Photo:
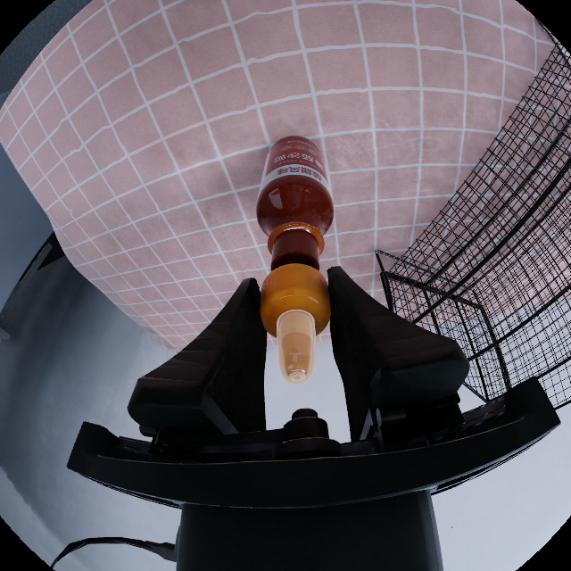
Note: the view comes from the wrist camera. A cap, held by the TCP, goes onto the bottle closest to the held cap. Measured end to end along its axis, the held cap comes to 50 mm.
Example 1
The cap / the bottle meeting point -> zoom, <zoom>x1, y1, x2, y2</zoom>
<zoom>140, 200, 410, 470</zoom>
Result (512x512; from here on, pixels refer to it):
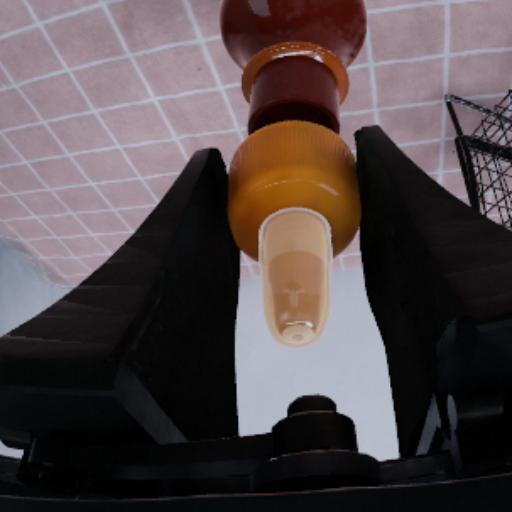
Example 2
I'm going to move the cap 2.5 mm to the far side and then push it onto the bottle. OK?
No. That move goes the wrong way. Tilt the cap's tail end 3° left and 16° to the far side, pivoting on its leading end. Move the cap 2.5 mm to the near side. Then slide it straight on.
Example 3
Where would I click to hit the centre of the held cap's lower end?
(293, 175)
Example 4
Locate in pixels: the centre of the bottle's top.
(293, 131)
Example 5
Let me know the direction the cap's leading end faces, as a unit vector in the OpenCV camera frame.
[-0.01, -0.56, 0.83]
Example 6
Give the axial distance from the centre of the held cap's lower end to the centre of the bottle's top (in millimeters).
12.6 mm
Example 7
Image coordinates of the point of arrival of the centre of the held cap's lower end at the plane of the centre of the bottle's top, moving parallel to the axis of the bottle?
(293, 138)
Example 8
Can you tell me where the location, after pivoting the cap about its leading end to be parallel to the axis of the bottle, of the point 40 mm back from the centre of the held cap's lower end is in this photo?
(291, 327)
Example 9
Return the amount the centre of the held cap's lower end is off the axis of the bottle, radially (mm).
2.5 mm
